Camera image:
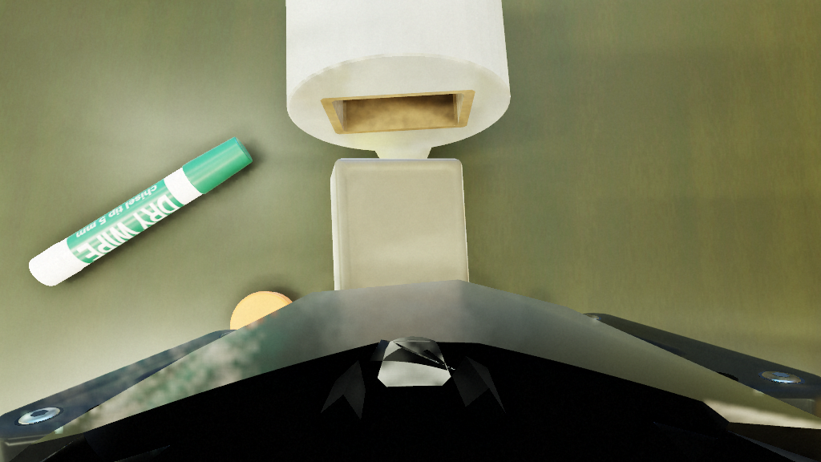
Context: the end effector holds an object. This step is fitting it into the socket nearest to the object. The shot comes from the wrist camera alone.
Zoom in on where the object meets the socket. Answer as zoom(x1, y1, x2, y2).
zoom(250, 0, 550, 300)
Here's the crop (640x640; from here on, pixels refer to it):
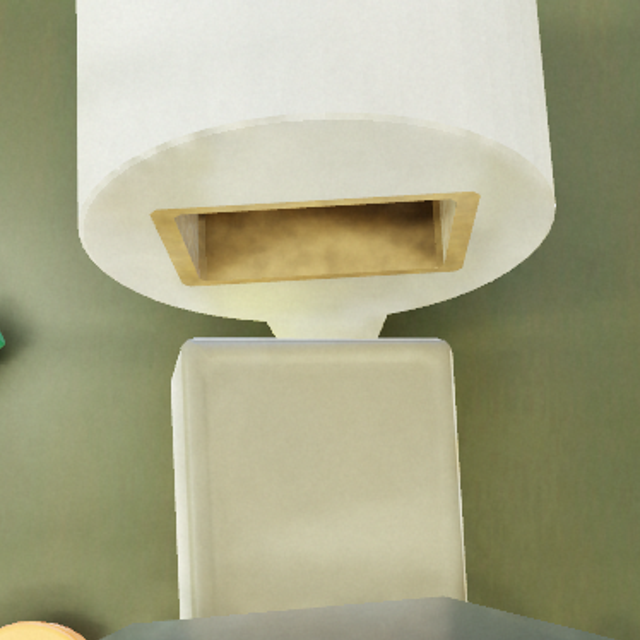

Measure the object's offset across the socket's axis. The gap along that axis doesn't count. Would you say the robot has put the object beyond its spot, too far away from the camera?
Yes

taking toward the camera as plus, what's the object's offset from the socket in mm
-2.7 mm

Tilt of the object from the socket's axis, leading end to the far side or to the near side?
Near side

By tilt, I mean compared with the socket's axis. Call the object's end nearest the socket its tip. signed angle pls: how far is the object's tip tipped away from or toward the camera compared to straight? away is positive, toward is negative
-6°

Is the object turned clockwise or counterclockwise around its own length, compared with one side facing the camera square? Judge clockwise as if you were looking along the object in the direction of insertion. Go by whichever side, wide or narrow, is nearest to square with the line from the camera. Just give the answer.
Clockwise

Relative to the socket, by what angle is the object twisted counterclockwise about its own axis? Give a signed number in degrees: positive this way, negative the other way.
-14

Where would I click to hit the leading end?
[305, 354]

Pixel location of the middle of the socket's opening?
[318, 243]

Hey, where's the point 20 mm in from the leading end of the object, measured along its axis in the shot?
[310, 466]

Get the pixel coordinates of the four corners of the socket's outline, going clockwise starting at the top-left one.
[172, 215], [457, 198], [443, 267], [200, 281]

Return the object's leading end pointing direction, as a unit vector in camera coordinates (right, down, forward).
[-0.05, -1.00, 0.07]

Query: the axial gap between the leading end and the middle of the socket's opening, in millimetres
19.8 mm

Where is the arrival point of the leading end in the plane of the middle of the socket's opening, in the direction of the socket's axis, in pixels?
[300, 250]

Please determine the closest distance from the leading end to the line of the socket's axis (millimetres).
4.3 mm
